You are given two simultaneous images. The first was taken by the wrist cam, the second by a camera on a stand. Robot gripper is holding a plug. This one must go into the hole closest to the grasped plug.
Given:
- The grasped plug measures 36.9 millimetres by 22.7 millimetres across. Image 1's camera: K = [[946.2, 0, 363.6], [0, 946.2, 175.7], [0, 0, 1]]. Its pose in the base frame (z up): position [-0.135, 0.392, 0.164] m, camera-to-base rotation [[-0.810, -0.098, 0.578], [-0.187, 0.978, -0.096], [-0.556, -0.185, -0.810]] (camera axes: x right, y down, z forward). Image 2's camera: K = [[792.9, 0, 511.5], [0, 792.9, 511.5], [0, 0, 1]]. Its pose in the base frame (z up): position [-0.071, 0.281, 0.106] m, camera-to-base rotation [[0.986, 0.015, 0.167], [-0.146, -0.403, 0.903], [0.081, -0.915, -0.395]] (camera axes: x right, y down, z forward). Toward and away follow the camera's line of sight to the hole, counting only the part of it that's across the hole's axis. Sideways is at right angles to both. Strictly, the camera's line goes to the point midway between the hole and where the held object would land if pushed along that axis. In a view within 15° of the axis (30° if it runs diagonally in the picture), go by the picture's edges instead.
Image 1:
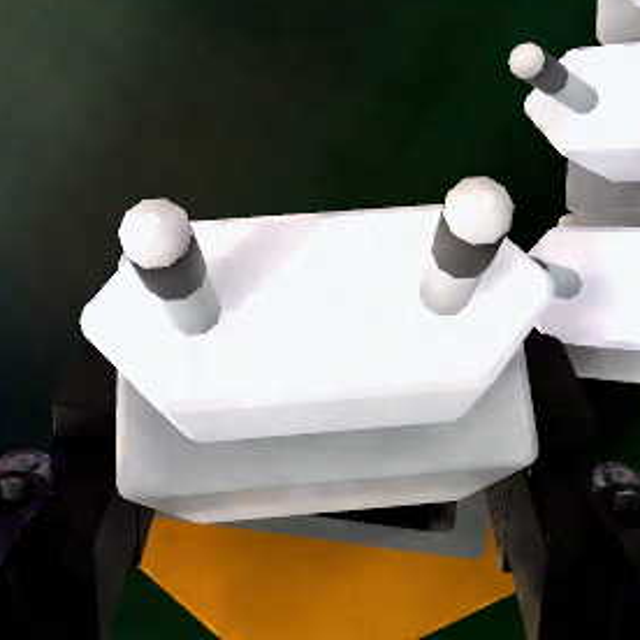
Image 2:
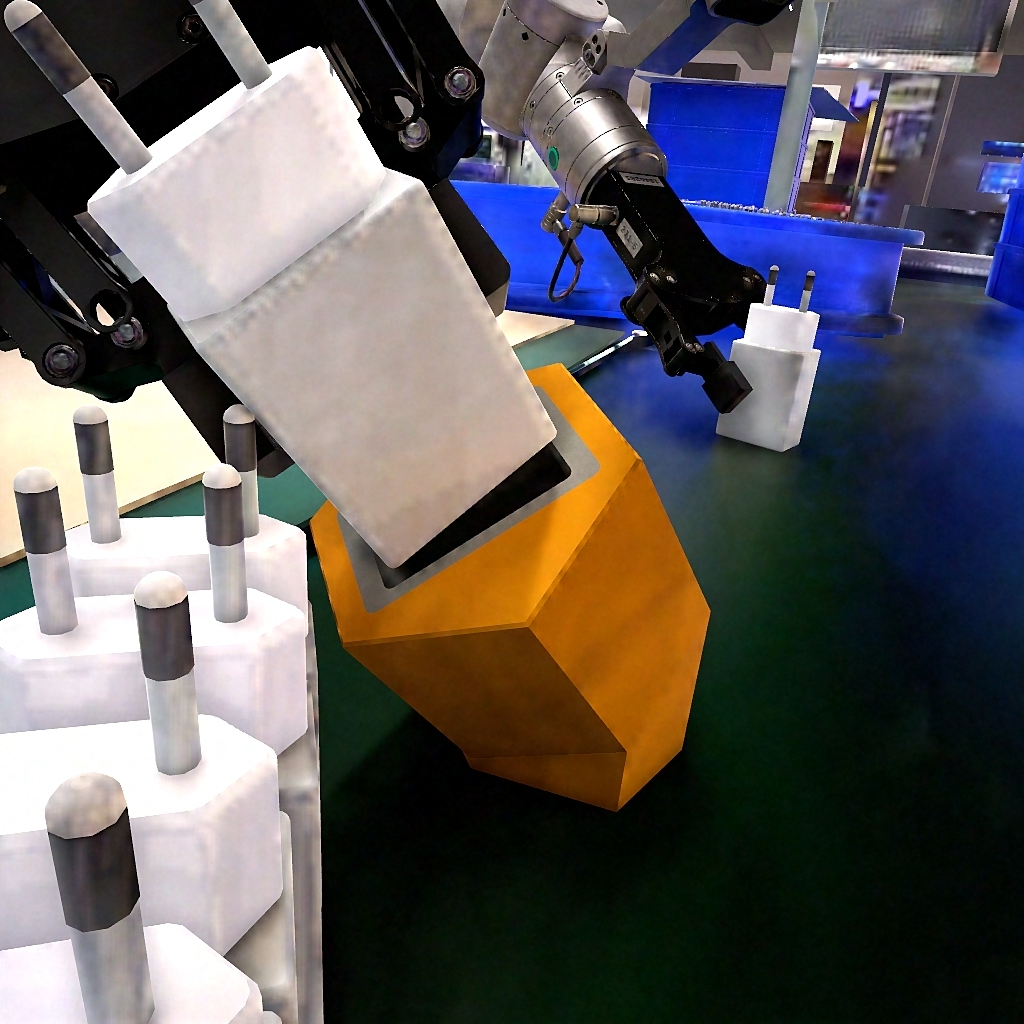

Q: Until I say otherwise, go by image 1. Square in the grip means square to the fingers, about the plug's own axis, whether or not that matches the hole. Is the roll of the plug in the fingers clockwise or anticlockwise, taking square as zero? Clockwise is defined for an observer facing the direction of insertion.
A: anticlockwise

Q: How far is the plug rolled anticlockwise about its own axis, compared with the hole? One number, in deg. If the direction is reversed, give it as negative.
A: 12

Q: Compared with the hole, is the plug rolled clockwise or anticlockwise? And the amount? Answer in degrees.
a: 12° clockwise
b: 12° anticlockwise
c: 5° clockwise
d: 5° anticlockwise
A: b

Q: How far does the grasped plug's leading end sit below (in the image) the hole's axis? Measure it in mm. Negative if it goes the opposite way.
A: 0.4

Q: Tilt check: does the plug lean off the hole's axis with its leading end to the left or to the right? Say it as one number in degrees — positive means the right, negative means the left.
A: 1

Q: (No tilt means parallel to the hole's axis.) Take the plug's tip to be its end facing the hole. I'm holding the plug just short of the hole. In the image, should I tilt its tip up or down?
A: Down
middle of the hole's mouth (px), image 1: (327, 427)
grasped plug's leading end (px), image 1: (324, 425)
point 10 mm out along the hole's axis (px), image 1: (328, 414)
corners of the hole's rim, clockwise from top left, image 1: (210, 328), (467, 362), (454, 534), (177, 497)
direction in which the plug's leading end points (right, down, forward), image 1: [-0.03, 0.38, 0.92]
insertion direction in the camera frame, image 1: [-0.05, 0.42, 0.91]
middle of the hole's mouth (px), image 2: (458, 492)
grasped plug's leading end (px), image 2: (449, 475)
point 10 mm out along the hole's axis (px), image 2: (432, 457)
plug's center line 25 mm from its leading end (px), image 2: (376, 371)
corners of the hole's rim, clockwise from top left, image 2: (357, 508), (523, 402), (574, 473), (386, 592)
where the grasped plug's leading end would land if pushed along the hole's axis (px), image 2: (460, 489)
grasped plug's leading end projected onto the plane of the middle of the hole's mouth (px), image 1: (324, 430)
